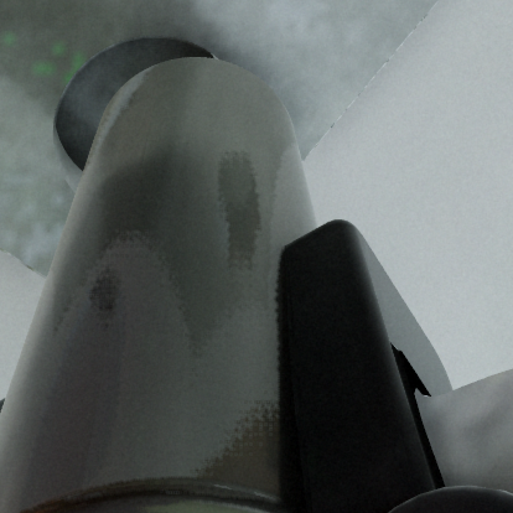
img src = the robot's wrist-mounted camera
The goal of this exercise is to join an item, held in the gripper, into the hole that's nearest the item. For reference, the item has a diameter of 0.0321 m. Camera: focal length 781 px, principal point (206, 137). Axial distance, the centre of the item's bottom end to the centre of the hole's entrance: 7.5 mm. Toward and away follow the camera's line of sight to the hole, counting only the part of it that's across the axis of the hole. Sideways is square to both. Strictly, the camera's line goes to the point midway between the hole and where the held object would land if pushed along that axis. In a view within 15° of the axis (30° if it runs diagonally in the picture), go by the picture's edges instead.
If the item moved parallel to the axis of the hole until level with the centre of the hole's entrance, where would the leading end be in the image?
(188, 137)

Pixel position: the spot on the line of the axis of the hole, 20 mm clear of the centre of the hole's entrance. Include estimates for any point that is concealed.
(169, 171)

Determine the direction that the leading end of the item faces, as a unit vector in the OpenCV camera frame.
[0.01, -0.40, 0.91]

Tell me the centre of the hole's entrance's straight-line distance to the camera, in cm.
13.2 cm

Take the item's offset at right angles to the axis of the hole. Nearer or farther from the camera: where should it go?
nearer

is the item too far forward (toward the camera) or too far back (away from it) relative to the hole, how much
too far back, 3.4 mm

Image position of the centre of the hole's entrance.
(153, 134)

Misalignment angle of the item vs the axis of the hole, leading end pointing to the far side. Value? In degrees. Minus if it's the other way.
-3

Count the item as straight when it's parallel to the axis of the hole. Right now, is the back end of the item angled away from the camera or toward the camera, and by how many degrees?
Away from the camera, 3 degrees

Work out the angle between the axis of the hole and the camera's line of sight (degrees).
17°

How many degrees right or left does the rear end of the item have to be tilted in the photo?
13° right.

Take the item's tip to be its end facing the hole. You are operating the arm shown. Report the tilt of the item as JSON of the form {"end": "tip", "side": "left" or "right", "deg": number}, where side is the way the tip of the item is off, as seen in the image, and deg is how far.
{"end": "tip", "side": "right", "deg": 13}

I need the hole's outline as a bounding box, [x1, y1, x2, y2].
[53, 36, 249, 226]

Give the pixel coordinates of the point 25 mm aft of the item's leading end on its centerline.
(192, 229)

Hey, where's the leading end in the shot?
(196, 150)
